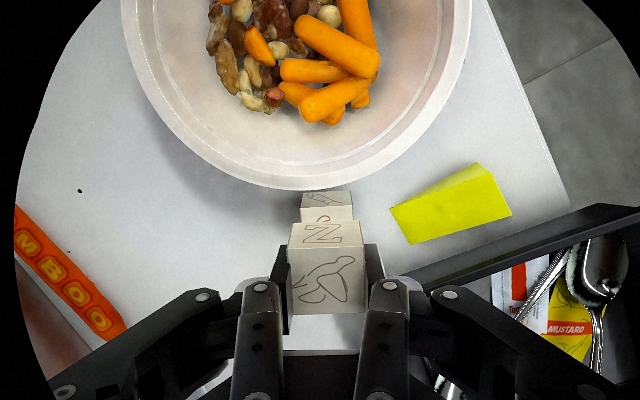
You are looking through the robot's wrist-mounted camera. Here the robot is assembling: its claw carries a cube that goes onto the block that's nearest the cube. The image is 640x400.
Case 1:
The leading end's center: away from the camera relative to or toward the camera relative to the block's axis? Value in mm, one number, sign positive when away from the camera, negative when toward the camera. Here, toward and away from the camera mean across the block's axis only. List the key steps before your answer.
Leading end at (327, 251), block at (327, 230)
Gap along the axis ≈ 48.5 mm
Pushed straight on, it lands at (327, 215)
Its miss has a component of 15.0 px toward the camera
Scale that way ≈ 1.63 px/mm
Offset = 15.0 / 1.63 = 9.2 mm
=> -9.2

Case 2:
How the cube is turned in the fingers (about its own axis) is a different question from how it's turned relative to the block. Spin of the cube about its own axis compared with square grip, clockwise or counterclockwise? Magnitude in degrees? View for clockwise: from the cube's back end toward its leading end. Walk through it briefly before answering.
Across its leading end, its midline runs from (294, 252) to (360, 249)
Square in the fingers, that would run from (294, 251) to (360, 250)
So it's rolled about 1° counterclockwise
=> counterclockwise, 1 degree

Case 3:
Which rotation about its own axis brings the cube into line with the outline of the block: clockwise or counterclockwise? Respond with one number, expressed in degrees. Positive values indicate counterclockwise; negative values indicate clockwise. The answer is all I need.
1

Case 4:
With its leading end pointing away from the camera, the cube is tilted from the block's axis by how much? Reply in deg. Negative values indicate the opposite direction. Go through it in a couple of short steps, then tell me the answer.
If it were straight, the cube would be seen about 25° from end-on
It's seen about 24° from end-on
Its back end leans 25 - 24 = 1° toward the camera, so its leading end points away from the camera
=> 1

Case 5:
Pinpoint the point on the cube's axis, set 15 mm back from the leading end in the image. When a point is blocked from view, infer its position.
(327, 265)

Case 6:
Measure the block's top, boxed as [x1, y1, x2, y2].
[299, 204, 355, 255]

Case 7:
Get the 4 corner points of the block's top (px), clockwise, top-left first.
(299, 207), (353, 204), (355, 252), (303, 255)

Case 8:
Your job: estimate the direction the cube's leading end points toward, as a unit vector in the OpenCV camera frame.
[0.02, -0.30, 0.95]

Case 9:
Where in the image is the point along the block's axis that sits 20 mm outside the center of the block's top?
(327, 244)
